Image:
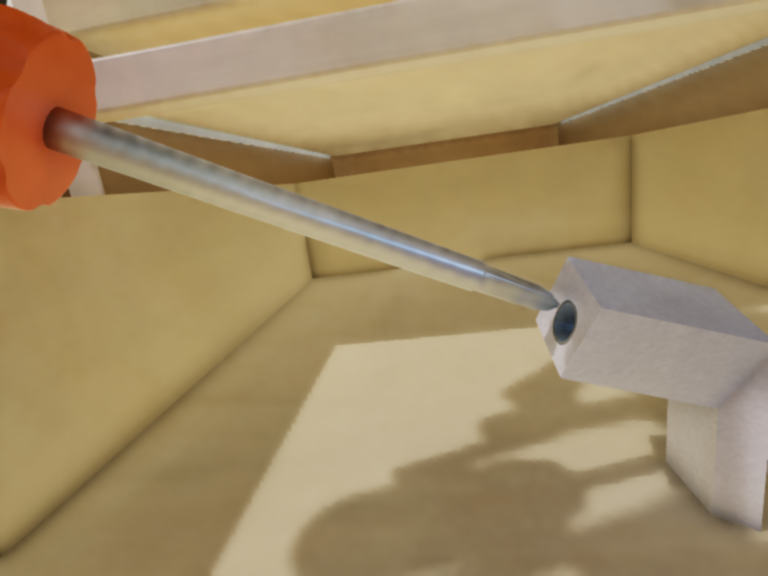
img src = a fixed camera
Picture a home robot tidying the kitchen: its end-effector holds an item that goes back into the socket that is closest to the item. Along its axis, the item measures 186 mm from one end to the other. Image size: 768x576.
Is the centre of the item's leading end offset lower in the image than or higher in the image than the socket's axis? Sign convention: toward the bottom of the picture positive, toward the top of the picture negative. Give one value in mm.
-3.5

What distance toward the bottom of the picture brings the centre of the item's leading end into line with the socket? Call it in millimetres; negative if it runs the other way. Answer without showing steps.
+3.5

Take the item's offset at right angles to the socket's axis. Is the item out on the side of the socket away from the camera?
Yes

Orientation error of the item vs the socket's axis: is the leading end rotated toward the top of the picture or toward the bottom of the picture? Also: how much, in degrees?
6° down

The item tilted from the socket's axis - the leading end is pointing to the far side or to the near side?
Far side

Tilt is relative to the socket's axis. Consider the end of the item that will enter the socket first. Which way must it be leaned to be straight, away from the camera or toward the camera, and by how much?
Toward the camera, 12°
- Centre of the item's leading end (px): (557, 304)
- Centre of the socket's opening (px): (564, 322)
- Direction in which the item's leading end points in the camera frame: [0.91, 0.29, 0.29]
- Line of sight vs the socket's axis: 62°
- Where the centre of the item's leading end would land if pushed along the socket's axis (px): (563, 305)
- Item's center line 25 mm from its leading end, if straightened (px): (450, 282)
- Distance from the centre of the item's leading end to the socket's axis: 4.1 mm
